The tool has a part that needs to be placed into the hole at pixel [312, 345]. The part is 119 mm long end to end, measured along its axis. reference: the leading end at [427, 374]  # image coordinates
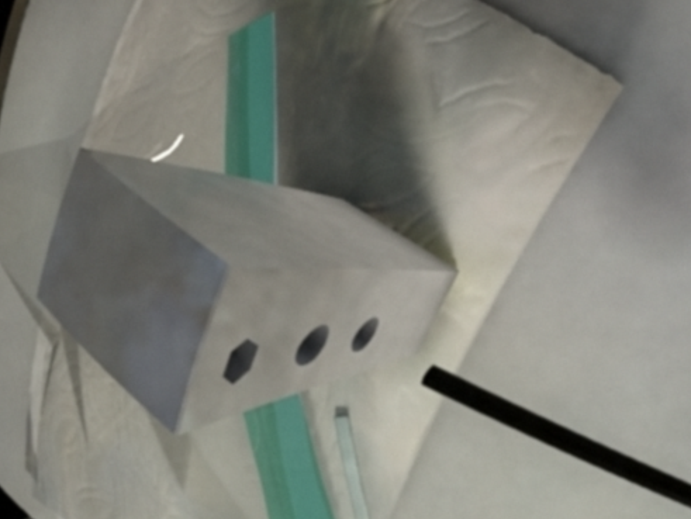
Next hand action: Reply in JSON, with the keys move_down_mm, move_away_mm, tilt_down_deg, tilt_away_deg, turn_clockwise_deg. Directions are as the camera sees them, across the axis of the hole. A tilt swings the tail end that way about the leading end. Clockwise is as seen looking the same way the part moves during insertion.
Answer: {"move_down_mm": 6.6, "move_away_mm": 3.0, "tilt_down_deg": 6, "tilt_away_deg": -1, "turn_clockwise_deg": 0}
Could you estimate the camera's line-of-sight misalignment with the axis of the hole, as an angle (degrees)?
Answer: 65
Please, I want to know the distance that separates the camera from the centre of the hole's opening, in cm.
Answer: 11.2 cm
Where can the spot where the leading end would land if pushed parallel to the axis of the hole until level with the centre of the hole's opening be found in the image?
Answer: [326, 308]
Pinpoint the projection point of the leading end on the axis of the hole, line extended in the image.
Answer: [411, 411]
